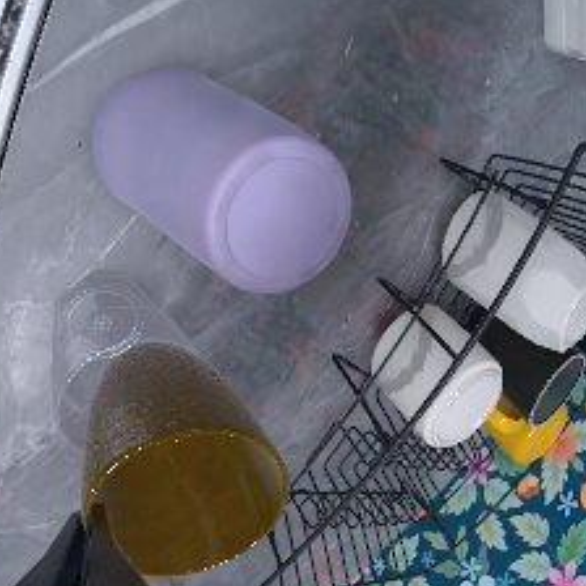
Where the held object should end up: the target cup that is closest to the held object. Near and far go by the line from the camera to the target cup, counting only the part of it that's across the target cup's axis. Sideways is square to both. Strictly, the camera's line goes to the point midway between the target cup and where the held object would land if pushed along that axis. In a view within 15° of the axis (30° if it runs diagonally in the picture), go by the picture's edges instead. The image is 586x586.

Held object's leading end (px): (151, 386)
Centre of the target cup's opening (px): (136, 406)
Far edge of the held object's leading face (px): (166, 425)
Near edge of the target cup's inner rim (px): (111, 350)
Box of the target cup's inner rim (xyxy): [60, 343, 207, 459]

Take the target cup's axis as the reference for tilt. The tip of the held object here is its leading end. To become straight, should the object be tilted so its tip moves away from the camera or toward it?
It should be tilted so its tip moves toward the camera.

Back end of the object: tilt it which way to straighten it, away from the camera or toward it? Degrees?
Away from the camera, 9°

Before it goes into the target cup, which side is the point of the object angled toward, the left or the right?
It's angled toward the right.

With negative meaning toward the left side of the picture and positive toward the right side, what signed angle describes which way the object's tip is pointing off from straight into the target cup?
+4°

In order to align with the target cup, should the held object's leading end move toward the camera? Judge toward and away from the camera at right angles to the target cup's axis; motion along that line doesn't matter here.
No

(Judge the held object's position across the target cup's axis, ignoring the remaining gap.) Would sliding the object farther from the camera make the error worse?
No

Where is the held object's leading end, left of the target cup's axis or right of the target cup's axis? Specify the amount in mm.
Right, 10.9 mm

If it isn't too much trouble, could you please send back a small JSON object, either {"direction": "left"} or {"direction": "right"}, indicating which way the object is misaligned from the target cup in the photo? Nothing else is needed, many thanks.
{"direction": "right"}
